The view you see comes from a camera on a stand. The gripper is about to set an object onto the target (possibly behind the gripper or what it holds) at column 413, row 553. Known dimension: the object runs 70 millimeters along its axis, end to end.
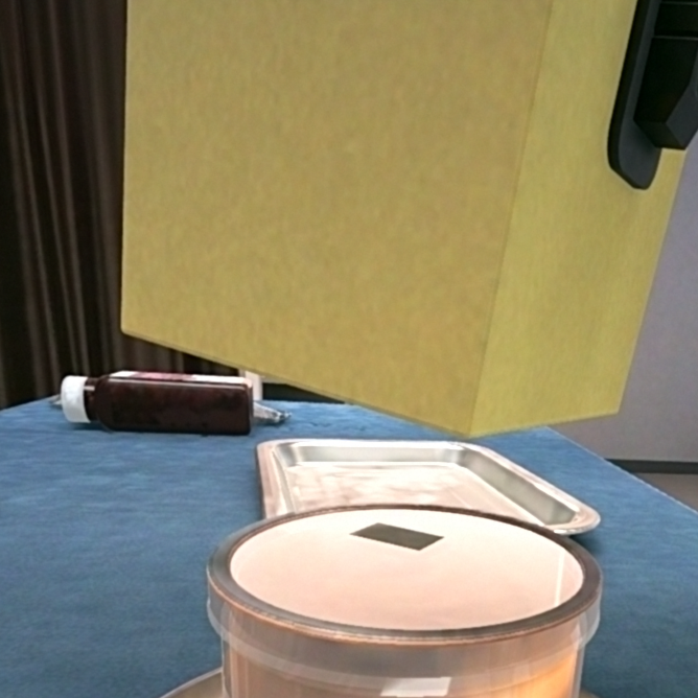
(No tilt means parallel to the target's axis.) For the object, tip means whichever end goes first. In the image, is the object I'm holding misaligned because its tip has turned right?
No

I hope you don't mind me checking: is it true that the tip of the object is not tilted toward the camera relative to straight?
Yes

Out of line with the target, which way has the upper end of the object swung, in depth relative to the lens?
Toward the lens

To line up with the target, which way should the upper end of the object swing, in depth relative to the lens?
Away from the lens

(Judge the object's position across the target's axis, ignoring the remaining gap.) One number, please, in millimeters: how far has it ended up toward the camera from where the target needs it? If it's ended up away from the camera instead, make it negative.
+3.1 mm

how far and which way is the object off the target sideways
3.5 mm left

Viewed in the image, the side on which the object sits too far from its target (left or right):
Left
